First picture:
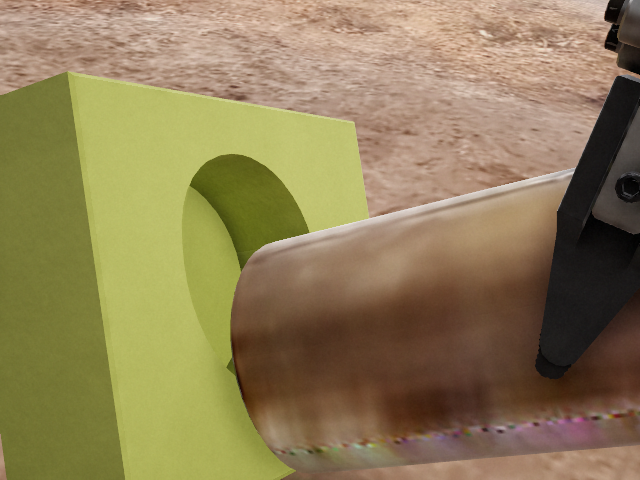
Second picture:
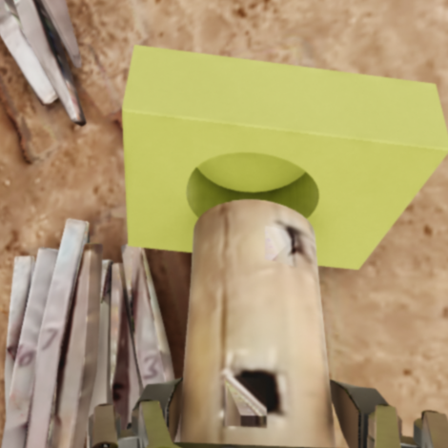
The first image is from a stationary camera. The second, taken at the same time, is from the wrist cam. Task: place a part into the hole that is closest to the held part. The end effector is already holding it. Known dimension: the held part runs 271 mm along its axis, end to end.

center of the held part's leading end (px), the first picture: (295, 356)
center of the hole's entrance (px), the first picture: (256, 269)
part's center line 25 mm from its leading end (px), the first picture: (373, 344)
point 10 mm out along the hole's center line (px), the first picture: (286, 264)
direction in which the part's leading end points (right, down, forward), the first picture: [-0.85, 0.20, 0.49]
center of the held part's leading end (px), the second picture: (251, 236)
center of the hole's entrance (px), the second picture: (248, 198)
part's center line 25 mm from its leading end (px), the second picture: (251, 277)
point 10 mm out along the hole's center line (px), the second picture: (248, 215)
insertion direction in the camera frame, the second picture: [0.05, -0.86, 0.51]
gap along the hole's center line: 4.6 mm
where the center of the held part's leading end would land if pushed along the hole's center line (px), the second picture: (251, 228)
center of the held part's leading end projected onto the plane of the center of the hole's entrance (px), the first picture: (281, 357)
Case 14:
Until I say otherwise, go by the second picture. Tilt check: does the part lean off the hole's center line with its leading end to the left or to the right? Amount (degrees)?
1 degree left
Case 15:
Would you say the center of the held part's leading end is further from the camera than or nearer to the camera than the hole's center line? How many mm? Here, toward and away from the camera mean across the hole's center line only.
26.4 mm further
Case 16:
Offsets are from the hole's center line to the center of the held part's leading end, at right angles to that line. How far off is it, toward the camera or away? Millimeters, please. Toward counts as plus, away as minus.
-26.4 mm
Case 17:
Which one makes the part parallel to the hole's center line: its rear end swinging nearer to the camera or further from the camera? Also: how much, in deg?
3 degrees further
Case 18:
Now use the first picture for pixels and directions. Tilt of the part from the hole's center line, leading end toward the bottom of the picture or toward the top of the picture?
down
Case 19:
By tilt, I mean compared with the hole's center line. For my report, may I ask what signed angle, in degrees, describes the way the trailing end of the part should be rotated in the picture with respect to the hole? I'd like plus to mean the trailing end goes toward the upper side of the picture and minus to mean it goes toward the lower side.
-3°
